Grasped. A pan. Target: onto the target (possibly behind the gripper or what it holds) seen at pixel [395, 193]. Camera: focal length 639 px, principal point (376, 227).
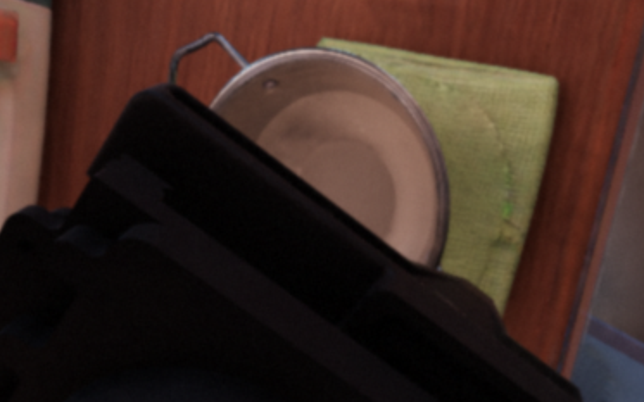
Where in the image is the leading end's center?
(345, 197)
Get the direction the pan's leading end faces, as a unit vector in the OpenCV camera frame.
[0.42, -0.09, 0.90]
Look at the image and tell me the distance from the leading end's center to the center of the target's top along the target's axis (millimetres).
30.0 mm
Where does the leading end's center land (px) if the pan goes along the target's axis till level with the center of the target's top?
(379, 194)
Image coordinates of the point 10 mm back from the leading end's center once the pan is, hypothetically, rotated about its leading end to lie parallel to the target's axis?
(331, 198)
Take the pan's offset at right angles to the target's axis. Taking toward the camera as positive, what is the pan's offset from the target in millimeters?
-6.8 mm
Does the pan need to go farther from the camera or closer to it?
Closer to the camera, by 6.8 mm.
